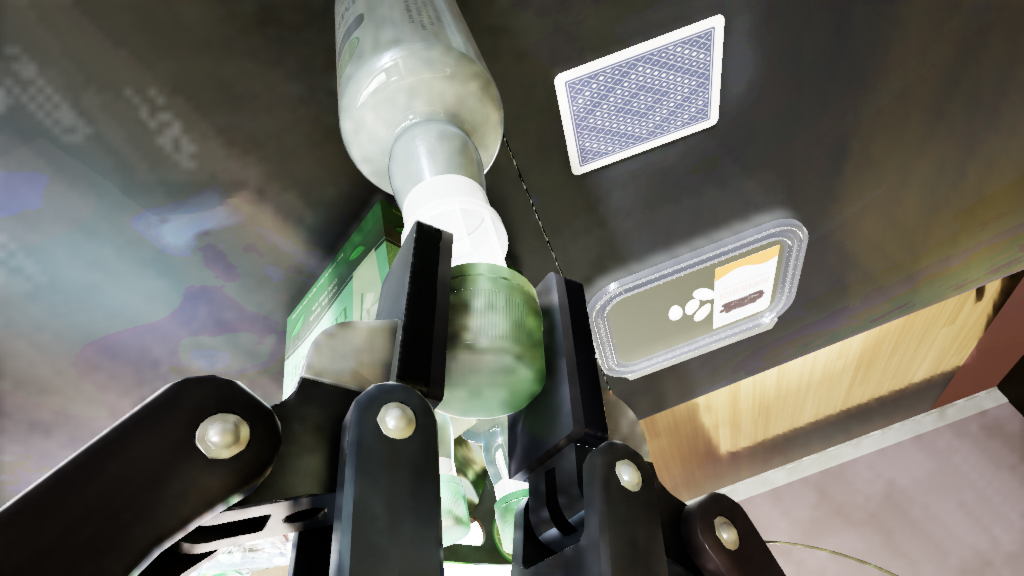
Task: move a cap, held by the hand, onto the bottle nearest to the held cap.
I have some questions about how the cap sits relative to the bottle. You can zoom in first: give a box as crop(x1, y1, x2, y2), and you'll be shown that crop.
crop(380, 240, 580, 440)
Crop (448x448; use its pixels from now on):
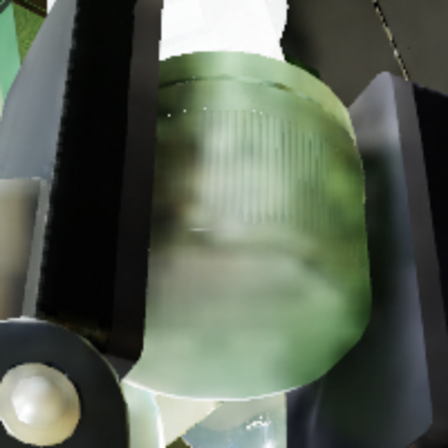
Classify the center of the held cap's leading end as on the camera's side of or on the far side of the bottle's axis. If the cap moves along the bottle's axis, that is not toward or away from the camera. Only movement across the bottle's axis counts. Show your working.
Leading end at [222, 146], bottle at [190, 97]
Gap along the axis ≈ 5.1 mm
Pushed straight on, it lands at [211, 107]
Its miss has a component of 15.2 px away from the camera
Scale that way ≈ 7.11 px/mm
Offset = 15.2 / 7.11 = 2.1 mm
Answer: Far side
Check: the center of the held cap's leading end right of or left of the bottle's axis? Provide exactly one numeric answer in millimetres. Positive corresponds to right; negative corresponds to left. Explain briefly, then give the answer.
Leading end at [222, 146], bottle at [190, 97]
Gap along the axis ≈ 5.1 mm
Pushed straight on, it lands at [211, 107]
Its miss has a component of 18.1 px right
Scale that way ≈ 10.45 px/mm
Offset = 18.1 / 10.45 = 1.7 mm
Answer: 1.7
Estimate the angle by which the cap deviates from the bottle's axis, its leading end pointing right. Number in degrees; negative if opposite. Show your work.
Leading end at [222, 146]
20 mm back along its center line: [219, 326]
If it were straight, that would be at [270, 324]
The difference has a component of 49.8 px left
At about 12.23 px/mm, that's 49.8 / 12.23 = 4.1 mm
Its rear end leans asin(4.1 / 20) = 12° that way, so its leading end points right
Answer: 12
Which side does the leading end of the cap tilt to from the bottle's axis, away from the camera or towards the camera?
Away
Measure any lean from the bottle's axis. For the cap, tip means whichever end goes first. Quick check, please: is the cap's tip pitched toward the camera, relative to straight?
No
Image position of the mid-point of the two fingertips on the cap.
[229, 91]
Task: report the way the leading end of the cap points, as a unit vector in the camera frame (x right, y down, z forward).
[-0.03, -0.71, 0.70]
